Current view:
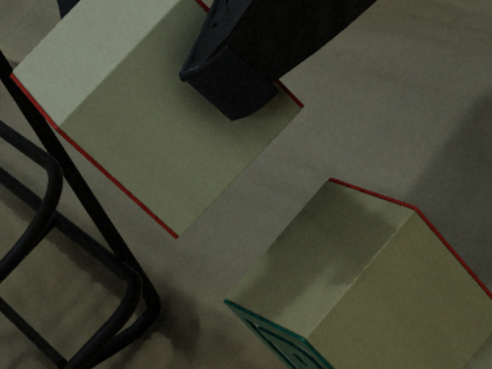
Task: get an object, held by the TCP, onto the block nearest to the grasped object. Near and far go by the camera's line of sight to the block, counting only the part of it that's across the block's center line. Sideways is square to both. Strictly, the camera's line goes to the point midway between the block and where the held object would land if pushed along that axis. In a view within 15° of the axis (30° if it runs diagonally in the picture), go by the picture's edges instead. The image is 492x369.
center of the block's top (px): (316, 254)
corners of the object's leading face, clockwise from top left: (242, 56), (306, 107), (177, 241), (124, 180)
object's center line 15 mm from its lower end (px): (152, 88)
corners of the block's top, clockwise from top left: (329, 175), (418, 205), (302, 342), (220, 301)
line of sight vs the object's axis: 62.3°
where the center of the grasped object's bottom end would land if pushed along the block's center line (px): (302, 243)

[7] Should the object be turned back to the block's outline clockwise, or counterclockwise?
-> counterclockwise

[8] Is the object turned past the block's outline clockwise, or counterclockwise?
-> clockwise

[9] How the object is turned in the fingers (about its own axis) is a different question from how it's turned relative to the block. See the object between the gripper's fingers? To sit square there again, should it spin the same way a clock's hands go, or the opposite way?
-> It should spin the opposite way to a clock's hands, by 18.3°.

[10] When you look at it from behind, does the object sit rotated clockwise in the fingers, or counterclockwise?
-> clockwise

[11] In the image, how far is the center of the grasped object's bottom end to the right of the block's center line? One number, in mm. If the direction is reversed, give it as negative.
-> -0.4

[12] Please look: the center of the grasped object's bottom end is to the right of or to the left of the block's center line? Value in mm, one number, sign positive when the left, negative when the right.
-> 0.4

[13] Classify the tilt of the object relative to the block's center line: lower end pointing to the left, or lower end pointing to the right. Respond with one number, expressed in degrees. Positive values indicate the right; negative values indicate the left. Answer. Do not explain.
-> 3.0

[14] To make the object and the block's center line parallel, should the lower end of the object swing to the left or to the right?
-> left

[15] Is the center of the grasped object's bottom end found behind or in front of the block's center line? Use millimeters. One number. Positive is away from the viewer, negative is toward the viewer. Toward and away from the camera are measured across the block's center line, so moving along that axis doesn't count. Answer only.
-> 6.2

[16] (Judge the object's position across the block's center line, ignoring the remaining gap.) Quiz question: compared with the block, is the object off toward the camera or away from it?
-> Away from it

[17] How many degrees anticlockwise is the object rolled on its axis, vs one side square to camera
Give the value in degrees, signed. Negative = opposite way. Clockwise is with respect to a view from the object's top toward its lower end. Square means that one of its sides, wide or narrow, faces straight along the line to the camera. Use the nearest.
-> 0.1

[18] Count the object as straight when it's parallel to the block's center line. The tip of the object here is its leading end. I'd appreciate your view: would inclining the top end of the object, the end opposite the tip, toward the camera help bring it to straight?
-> No

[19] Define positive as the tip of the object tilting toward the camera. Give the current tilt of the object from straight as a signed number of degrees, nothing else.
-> -2.2
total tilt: 3.7°
